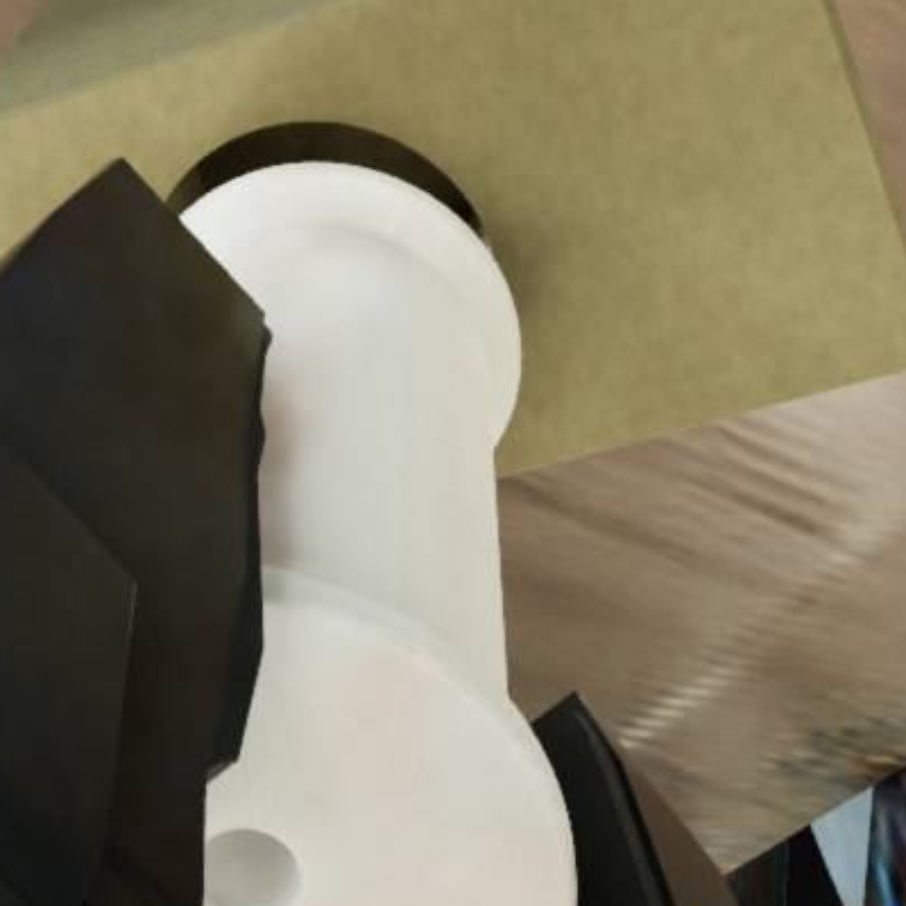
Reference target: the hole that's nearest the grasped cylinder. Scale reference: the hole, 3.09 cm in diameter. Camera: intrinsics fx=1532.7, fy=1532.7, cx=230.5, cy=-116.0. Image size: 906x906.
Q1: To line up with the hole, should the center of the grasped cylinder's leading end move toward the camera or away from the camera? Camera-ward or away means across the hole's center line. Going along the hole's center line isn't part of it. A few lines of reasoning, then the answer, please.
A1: Leading end at (324, 340), hole at (318, 287)
Gap along the axis ≈ 13.8 mm
Pushed straight in, it lands at (335, 260)
Its miss has a component of 29.0 px toward the camera
Scale that way ≈ 10.48 px/mm
Offset = 29.0 / 10.48 = 2.8 mm
Final answer: Away
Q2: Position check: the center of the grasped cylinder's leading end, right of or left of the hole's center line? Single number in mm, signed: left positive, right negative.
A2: -1.1
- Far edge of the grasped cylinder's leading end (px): (299, 508)
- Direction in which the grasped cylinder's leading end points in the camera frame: [0.13, -0.22, 0.97]
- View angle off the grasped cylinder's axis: 29°
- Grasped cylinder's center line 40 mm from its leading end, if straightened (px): (271, 721)
